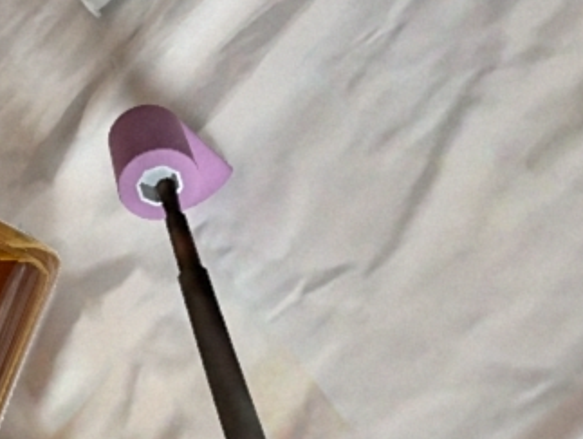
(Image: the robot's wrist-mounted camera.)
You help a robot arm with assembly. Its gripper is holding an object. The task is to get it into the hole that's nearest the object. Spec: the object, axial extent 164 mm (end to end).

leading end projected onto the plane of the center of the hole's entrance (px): (163,178)
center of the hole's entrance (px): (159,185)
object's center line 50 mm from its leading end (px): (195,284)
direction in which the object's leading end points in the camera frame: [-0.26, -0.47, 0.84]
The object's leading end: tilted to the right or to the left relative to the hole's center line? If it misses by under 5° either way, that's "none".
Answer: none
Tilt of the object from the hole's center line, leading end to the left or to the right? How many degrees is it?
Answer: 0°
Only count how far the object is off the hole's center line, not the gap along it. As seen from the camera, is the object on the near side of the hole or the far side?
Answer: near
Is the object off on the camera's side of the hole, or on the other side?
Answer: the camera's side
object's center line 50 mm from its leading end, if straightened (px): (197,285)
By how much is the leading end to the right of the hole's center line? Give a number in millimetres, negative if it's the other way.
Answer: +1.8
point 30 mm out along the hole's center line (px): (176,241)
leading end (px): (165,184)
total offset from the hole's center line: 2.9 mm
